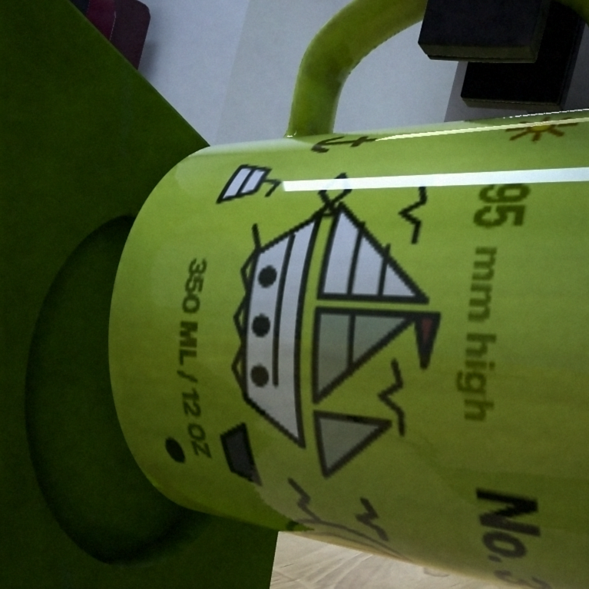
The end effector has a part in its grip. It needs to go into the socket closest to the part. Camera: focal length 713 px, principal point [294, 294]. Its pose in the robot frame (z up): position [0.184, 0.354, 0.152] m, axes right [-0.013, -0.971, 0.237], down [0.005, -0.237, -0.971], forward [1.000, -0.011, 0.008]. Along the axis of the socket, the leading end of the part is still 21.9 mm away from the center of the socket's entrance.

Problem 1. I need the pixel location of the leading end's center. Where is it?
[235, 326]
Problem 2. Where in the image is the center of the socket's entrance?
[164, 384]
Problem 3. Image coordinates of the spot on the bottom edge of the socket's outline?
[161, 562]
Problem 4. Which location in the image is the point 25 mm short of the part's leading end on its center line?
[330, 333]
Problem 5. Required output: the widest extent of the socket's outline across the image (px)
357 px
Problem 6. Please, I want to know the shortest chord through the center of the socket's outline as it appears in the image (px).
229 px
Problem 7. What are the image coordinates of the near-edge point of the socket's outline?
[24, 392]
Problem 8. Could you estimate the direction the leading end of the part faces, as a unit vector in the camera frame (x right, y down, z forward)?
[-0.86, -0.03, 0.50]
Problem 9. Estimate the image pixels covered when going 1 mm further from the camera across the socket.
2.6
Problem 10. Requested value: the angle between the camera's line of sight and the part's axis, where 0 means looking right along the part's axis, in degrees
55°
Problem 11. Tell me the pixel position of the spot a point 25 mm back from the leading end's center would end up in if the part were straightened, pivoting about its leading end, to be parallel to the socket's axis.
[332, 324]
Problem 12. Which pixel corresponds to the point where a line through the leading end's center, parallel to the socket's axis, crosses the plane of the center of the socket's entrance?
[161, 328]
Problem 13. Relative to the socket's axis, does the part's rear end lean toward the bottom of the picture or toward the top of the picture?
down
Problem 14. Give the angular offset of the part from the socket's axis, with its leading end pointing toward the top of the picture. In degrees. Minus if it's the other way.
5
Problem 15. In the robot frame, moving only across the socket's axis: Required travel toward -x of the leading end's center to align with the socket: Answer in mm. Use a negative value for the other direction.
0.0
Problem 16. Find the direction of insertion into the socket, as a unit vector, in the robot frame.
[0.49, 0.84, -0.25]
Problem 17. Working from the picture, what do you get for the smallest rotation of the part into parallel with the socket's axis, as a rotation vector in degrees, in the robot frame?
[-4, 3, 1]
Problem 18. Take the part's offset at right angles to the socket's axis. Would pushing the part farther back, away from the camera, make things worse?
No
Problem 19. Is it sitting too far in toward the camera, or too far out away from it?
Too far in toward the camera
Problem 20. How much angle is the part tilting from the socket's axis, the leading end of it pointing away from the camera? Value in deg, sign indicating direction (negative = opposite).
1
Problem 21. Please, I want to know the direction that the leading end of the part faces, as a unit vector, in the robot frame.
[0.51, 0.84, -0.17]
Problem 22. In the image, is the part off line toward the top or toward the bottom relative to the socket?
Toward the top
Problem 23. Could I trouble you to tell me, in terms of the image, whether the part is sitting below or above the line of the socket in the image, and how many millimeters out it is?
Above, 13.8 mm
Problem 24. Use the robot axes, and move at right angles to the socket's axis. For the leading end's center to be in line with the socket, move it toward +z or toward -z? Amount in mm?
-z, 13.3 mm
